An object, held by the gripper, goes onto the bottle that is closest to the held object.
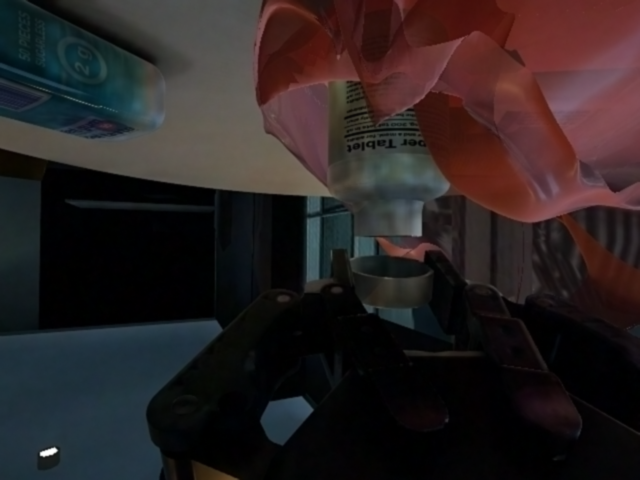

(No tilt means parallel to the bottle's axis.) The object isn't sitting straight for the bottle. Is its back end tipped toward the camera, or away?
Away

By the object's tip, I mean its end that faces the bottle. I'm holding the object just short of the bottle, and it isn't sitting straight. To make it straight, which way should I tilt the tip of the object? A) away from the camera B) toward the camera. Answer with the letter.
A

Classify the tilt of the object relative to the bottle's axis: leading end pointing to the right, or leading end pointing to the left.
Right

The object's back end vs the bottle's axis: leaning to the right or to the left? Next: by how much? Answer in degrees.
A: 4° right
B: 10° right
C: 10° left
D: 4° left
D

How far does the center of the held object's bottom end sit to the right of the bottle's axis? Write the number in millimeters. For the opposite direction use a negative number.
0.2

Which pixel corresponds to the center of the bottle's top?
(387, 236)

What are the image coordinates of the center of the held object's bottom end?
(388, 265)

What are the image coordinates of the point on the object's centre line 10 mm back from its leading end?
(386, 287)

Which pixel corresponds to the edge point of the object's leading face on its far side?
(388, 255)

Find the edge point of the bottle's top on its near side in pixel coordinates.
(387, 235)

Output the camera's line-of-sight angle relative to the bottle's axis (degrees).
89

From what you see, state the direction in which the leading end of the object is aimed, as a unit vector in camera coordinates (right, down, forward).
[0.02, -0.98, -0.20]

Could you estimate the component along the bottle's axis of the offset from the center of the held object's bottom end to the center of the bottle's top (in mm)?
13.3

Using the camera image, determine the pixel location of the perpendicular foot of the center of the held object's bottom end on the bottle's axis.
(387, 264)

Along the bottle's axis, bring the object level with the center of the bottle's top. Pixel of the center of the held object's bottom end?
(388, 235)

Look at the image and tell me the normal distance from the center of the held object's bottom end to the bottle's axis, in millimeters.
7.1
